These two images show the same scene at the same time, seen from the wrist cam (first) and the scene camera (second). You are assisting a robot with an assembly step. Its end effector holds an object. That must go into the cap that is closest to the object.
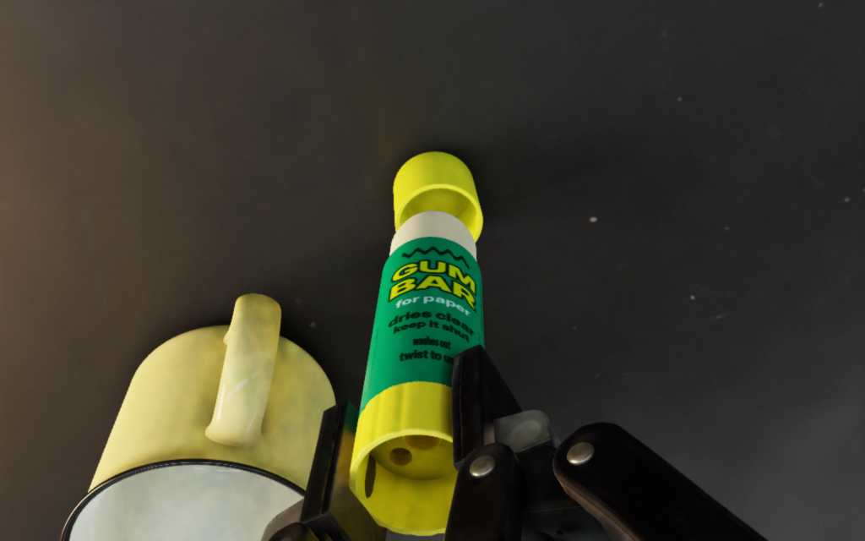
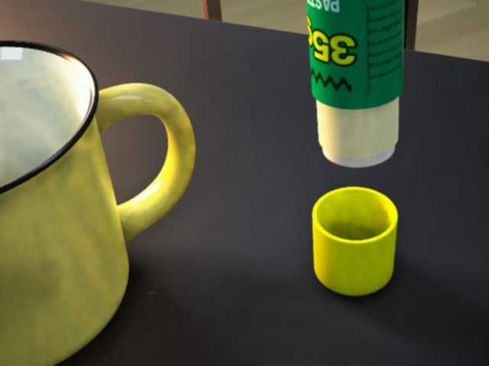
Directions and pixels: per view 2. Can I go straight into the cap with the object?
No. Swing the object's rear end 2.4° to the right and 5.9° nearer to the camera, pivoting on its leading end. Shift the object 0.8 mm to the left and 6.7 mm nearer to the camera. Then push it straight in.
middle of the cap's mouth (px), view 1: (439, 223)
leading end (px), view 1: (433, 245)
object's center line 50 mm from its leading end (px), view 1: (428, 329)
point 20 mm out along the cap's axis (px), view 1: (443, 253)
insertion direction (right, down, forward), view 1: [-0.07, -0.53, 0.85]
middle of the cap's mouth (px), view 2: (354, 213)
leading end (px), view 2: (358, 149)
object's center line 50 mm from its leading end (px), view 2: (355, 11)
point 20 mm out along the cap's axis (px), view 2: (355, 170)
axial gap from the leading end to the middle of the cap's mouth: 24.2 mm
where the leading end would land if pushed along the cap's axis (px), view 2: (357, 201)
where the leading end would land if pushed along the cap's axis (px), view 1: (429, 209)
